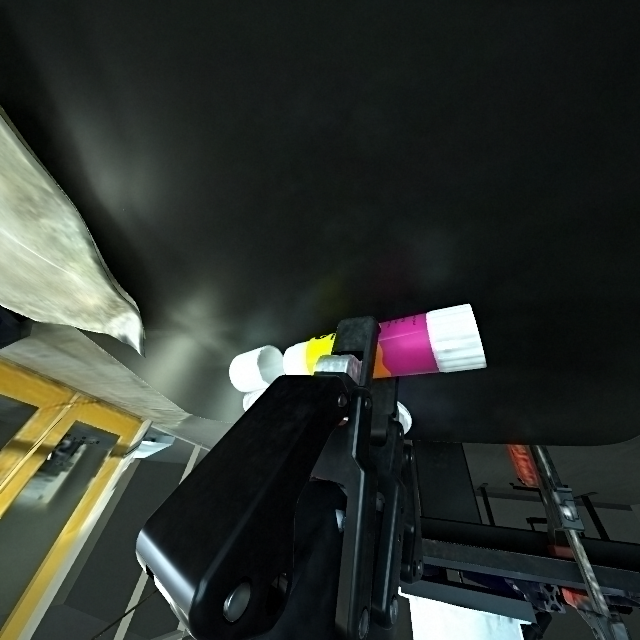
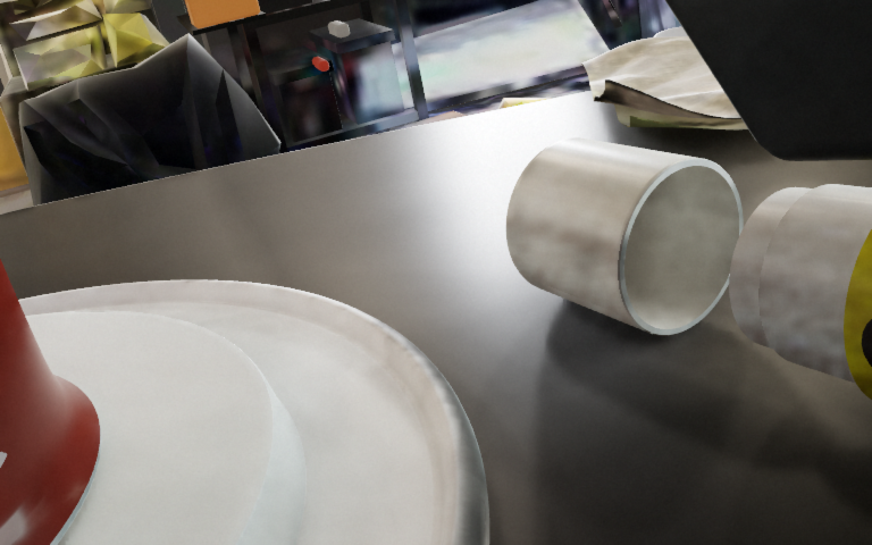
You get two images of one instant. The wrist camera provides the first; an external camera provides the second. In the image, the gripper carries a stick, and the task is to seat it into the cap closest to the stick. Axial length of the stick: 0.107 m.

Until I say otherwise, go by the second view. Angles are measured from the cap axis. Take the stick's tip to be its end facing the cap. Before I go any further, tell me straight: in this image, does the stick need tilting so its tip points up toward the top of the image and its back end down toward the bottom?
Yes

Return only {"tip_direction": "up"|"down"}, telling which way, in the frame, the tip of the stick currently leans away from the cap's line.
{"tip_direction": "down"}

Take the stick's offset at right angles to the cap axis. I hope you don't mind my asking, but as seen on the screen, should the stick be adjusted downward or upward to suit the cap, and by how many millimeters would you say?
Downward, 1 mm

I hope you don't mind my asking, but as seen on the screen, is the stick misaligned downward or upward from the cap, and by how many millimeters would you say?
Upward, 1 mm

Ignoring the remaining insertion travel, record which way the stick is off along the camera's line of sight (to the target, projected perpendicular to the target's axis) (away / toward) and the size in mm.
Toward, 2 mm

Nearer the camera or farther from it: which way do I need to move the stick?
Farther from it.

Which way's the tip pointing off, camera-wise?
Away from the camera.

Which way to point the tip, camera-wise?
Toward the camera.
